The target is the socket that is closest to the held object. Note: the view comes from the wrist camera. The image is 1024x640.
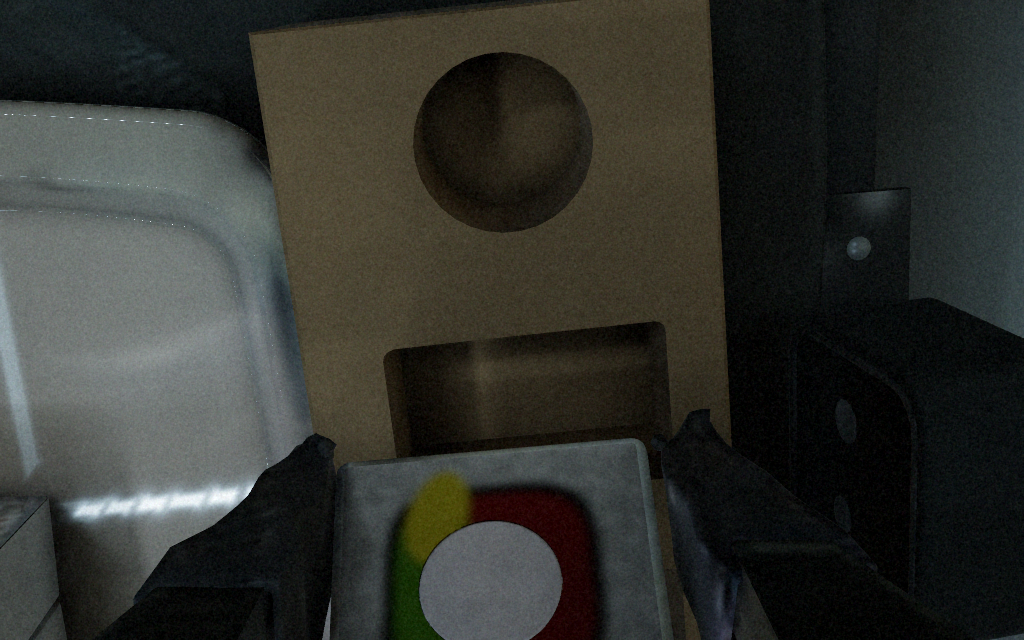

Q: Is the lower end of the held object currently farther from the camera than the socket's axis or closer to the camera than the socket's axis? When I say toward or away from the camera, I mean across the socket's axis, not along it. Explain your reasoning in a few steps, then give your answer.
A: Leading end at (497, 491), socket at (531, 414)
Gap along the axis ≈ 20.6 mm
Pushed straight in, it lands at (496, 430)
Its miss has a component of 13.5 px farther from the camera
Scale that way ≈ 6.45 px/mm
Offset = 13.5 / 6.45 = 2.1 mm
Answer: Farther

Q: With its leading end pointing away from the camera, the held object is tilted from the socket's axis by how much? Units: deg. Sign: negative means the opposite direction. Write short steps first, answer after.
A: If it were straight, the held object would be seen about 25° from end-on
It's seen about 59° from end-on
Its rear end leans 59 - 25 = 34° farther from the camera, so its leading end points closer to the camera
Answer: -34

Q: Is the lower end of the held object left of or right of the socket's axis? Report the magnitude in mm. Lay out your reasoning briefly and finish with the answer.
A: Leading end at (497, 491), socket at (531, 414)
Gap along the axis ≈ 20.6 mm
Pushed straight in, it lands at (496, 430)
Its miss has a component of 35.9 px left
Scale that way ≈ 6.91 px/mm
Offset = 35.9 / 6.91 = 5.2 mm
Answer: Left, 5.2 mm

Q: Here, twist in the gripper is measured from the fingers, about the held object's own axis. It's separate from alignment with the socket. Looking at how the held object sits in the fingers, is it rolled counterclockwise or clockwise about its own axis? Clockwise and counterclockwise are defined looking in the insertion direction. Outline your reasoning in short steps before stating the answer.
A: Across its leading end, its midline runs from (352, 503) to (644, 478)
Square in the fingers, that would run from (350, 498) to (644, 483)
So it's rolled about 3° counterclockwise
Answer: Counterclockwise

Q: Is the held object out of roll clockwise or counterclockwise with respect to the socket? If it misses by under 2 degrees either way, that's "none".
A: none
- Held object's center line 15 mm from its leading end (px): (501, 599)
